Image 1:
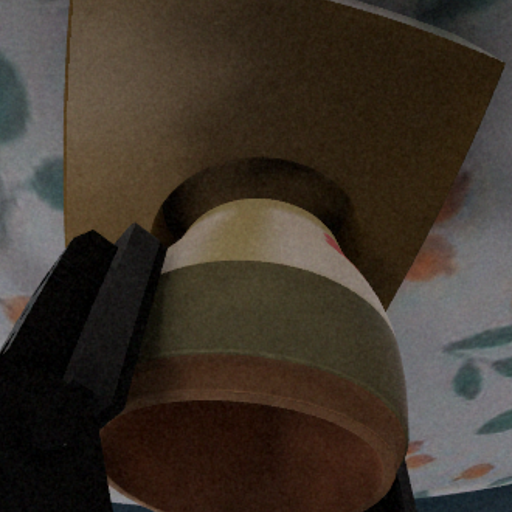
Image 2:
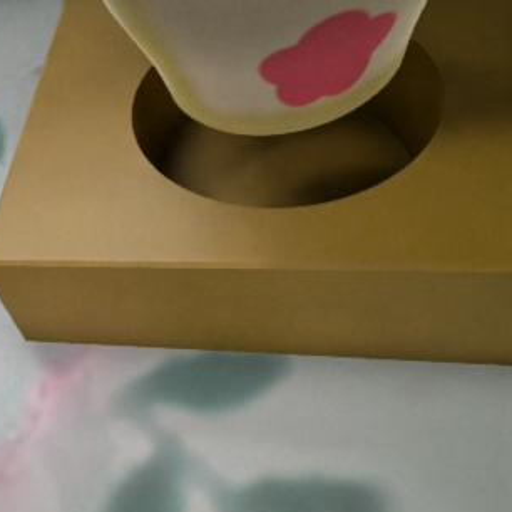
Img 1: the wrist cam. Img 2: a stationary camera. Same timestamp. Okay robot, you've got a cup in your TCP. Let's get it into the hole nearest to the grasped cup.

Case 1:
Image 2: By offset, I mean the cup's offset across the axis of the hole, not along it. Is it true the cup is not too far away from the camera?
No
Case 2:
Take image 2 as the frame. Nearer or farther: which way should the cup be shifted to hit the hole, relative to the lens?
Nearer
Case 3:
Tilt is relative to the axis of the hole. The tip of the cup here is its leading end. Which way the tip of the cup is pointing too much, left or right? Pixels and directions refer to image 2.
It points too much to the right.
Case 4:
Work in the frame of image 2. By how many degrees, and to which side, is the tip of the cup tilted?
5° to the right
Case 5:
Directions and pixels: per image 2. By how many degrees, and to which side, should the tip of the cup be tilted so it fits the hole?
5° to the left
